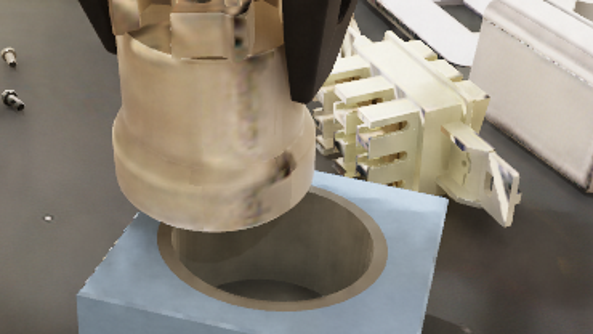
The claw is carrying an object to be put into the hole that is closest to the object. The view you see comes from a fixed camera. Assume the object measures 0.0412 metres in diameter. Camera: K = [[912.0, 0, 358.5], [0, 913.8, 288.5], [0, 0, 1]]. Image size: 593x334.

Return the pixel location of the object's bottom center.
x=216, y=168
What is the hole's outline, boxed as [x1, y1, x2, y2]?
[172, 185, 374, 301]
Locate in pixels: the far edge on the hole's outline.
x=275, y=185
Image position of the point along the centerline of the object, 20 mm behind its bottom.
x=214, y=86
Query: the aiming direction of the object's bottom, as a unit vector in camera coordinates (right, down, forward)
[-0.09, 0.70, 0.71]
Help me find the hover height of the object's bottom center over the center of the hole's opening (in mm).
10.1
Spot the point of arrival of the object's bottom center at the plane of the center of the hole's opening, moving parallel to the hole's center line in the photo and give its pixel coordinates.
x=214, y=209
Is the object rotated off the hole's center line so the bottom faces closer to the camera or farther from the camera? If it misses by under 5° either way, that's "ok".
Farther
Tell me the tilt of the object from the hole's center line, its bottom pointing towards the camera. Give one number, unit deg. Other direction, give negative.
-8.4
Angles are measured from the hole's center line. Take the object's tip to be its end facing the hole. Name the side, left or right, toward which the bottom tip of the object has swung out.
right
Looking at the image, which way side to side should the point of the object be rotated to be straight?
Left
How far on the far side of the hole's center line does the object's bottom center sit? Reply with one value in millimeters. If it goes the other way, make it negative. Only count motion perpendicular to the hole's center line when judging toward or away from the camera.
9.3
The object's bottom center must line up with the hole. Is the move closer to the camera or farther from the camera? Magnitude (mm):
9.3 mm closer
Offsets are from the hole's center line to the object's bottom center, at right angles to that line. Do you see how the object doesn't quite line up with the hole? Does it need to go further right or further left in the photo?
It needs to go further right.
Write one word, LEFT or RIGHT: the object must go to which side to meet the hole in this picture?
RIGHT
